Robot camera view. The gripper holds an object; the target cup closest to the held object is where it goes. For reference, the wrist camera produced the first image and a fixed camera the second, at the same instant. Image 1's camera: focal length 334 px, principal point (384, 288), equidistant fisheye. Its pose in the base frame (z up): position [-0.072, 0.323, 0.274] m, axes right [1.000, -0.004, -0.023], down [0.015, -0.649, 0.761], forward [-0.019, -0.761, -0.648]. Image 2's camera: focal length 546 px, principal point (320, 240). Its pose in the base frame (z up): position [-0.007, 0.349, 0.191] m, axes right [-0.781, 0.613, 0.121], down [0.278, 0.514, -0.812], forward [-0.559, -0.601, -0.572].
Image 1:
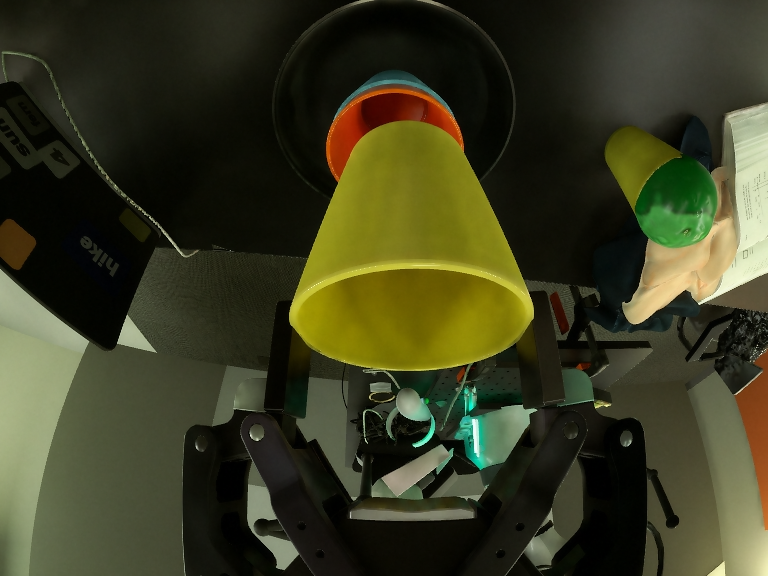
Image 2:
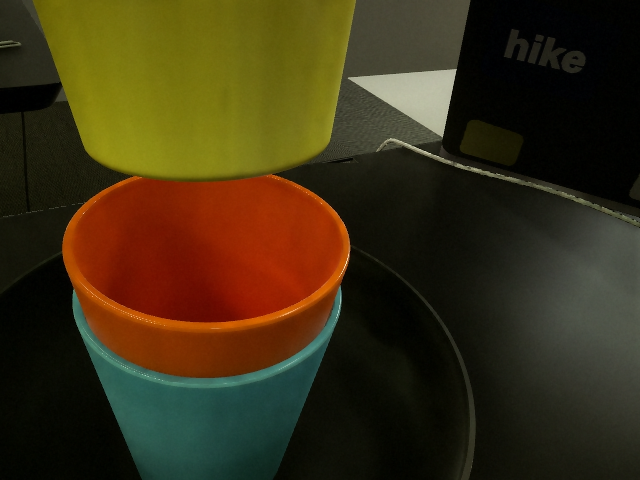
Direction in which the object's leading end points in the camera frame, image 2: [-0.03, 0.88, 0.47]
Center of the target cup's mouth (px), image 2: (214, 230)
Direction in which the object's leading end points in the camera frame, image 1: [0.02, -0.85, 0.52]
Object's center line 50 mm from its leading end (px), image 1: (410, 252)
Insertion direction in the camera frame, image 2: [-0.12, 0.81, 0.57]
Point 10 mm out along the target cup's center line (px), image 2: (214, 200)
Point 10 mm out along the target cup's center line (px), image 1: (395, 162)
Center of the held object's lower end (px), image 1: (407, 168)
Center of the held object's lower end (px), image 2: (212, 140)
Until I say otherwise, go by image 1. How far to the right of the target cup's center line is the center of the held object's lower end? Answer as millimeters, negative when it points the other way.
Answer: 6.0
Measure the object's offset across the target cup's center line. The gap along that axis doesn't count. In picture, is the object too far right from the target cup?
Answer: Yes
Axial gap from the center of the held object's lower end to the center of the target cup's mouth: 32.4 mm
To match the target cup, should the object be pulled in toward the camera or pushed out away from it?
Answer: Pushed out
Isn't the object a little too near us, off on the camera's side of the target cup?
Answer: Yes
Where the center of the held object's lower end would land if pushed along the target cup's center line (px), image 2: (211, 252)
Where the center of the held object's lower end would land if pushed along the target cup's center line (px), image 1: (405, 140)
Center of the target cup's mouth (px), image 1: (395, 153)
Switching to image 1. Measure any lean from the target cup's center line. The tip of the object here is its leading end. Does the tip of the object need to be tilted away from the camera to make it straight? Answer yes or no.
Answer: yes
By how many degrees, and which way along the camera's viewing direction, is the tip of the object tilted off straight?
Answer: 9° toward the camera
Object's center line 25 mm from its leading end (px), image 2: (204, 25)
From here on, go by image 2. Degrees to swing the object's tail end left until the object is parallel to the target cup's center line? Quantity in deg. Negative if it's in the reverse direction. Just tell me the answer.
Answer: -4
